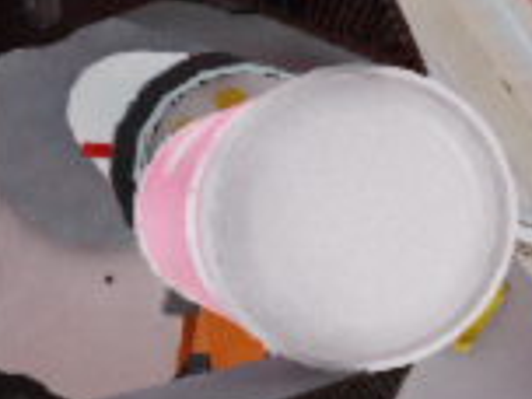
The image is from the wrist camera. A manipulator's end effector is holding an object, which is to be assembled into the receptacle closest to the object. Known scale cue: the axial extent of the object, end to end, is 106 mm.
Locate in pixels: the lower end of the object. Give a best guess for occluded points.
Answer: (256, 210)
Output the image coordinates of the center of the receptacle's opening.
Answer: (257, 167)
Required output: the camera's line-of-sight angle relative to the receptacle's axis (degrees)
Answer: 13°
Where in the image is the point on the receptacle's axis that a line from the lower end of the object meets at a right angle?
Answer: (279, 178)
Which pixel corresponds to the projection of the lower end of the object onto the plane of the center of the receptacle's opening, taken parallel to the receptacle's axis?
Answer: (235, 197)
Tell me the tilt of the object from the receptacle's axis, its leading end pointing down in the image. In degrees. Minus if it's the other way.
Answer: 8
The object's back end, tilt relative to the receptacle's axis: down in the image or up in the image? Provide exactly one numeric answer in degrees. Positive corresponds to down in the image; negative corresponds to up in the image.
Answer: -8
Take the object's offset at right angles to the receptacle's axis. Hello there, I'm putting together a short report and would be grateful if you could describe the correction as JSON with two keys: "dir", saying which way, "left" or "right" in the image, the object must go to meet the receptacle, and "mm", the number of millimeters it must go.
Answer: {"dir": "right", "mm": 7}
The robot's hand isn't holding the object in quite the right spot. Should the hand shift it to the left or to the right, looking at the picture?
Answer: It should shift it to the right.
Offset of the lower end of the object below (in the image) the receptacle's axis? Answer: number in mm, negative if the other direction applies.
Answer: 9
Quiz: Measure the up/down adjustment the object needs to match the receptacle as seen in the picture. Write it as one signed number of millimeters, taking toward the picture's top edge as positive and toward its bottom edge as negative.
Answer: +9 mm
